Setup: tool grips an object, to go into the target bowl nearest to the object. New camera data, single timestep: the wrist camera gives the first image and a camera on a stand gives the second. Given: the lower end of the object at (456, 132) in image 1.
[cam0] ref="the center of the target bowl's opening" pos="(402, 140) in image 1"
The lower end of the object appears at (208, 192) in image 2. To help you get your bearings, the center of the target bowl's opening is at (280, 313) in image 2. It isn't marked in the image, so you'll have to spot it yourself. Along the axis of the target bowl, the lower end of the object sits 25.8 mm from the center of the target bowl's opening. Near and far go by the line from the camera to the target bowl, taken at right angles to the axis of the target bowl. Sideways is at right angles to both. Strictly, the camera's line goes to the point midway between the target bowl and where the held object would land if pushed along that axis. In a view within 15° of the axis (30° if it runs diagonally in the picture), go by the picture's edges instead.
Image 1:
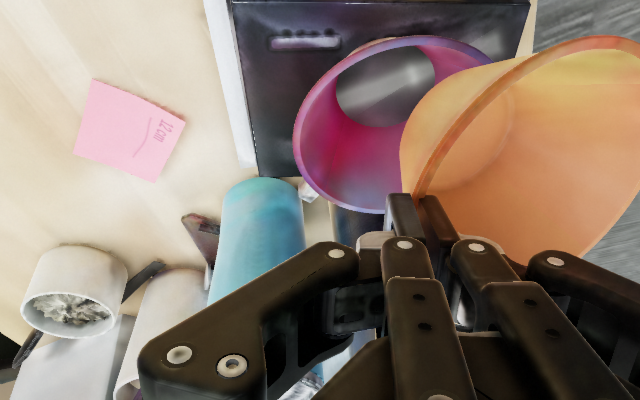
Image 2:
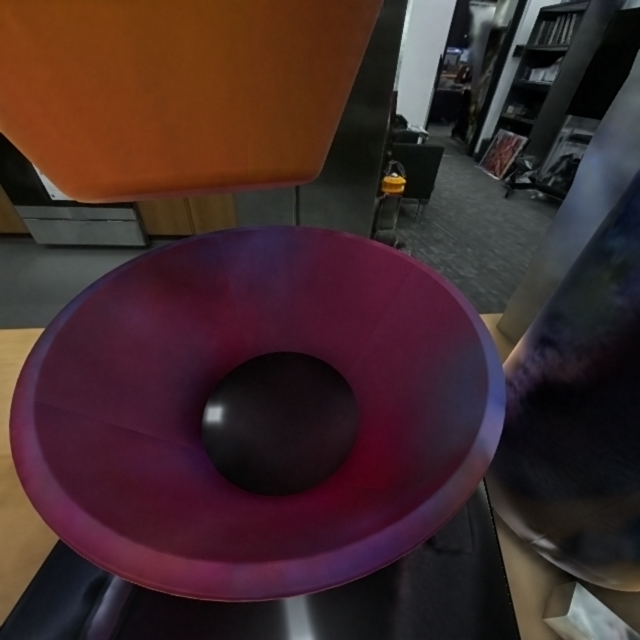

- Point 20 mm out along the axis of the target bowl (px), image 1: (409, 164)
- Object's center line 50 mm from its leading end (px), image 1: (530, 185)
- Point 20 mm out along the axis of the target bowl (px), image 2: (276, 251)
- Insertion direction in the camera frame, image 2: [-0.05, 0.75, 0.66]
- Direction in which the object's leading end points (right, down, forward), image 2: [0.09, 0.91, 0.40]
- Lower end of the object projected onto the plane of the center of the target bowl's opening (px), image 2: (223, 270)
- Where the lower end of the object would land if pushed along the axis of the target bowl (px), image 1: (442, 101)

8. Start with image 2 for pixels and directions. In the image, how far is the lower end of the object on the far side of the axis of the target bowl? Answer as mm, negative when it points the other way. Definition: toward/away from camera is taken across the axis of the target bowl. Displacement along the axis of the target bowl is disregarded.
25.9

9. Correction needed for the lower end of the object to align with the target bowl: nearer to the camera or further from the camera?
Nearer

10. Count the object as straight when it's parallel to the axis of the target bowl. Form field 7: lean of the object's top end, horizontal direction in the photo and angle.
Left, 3.0°

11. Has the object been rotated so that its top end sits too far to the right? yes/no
no

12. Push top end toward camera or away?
toward
